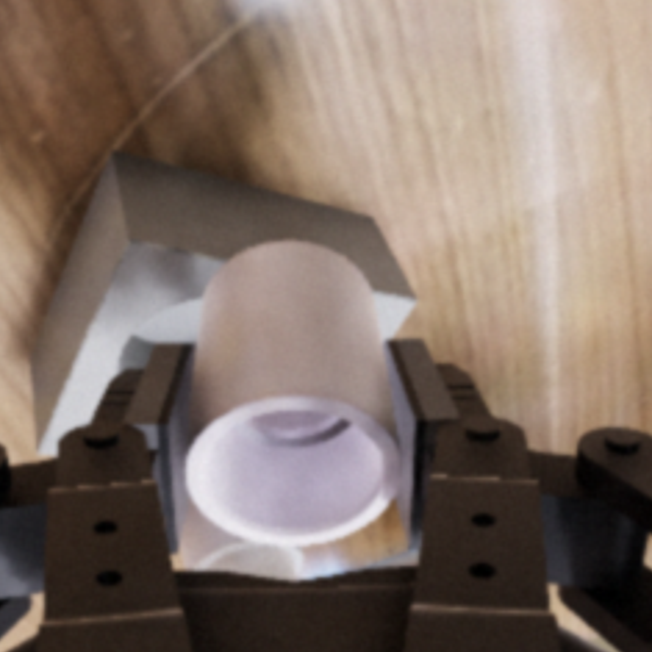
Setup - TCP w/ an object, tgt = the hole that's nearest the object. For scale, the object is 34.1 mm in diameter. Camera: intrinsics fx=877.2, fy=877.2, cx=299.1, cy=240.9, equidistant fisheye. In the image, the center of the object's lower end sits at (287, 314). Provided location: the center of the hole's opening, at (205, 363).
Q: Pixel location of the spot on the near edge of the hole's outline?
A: (183, 302)
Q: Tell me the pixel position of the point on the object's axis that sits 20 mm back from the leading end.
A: (290, 380)
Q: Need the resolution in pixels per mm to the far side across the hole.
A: 3.0
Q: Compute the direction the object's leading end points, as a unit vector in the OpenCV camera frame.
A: [-0.03, -0.51, 0.86]
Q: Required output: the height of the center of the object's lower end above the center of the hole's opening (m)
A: 0.0156
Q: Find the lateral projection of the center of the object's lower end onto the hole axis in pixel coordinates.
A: (219, 415)
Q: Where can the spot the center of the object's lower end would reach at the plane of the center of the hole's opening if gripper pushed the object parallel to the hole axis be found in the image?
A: (268, 263)
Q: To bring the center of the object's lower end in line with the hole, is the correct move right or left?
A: Left
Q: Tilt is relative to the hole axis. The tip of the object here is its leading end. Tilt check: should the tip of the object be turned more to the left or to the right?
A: left
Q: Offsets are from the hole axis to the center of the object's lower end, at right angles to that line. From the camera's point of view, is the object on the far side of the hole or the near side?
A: The near side
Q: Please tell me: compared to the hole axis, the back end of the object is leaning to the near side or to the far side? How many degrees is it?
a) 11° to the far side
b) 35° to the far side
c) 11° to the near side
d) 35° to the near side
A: c
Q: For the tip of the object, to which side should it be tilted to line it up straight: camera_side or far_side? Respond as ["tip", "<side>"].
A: ["tip", "camera_side"]
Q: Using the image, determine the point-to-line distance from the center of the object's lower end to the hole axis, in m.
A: 0.0303
